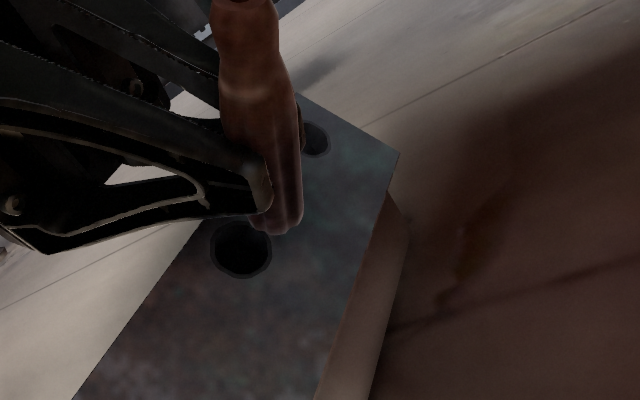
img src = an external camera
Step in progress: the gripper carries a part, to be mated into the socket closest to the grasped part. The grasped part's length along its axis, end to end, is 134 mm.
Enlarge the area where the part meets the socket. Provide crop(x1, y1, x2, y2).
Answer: crop(180, 80, 500, 400)
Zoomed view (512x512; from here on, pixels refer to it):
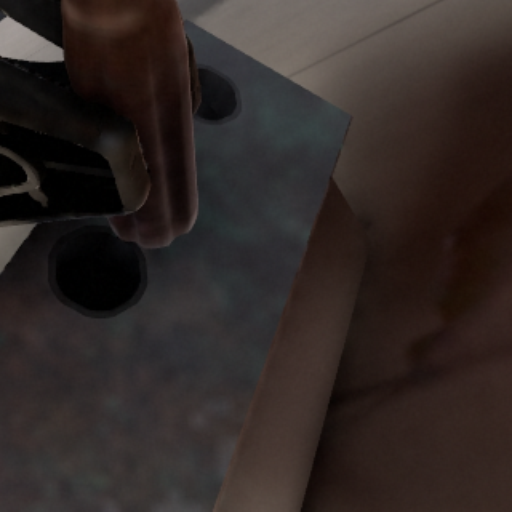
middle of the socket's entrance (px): (98, 269)
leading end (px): (154, 216)
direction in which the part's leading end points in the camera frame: [0.00, 0.58, 0.81]
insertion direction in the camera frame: [-0.35, 0.52, 0.78]
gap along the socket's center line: 16 mm
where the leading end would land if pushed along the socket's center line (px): (130, 259)
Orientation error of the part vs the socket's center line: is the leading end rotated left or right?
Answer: right
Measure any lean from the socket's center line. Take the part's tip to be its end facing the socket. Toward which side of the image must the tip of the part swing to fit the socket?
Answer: Left
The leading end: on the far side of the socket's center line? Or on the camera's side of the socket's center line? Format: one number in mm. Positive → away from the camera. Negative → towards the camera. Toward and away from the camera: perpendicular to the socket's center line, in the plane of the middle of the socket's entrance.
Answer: 5
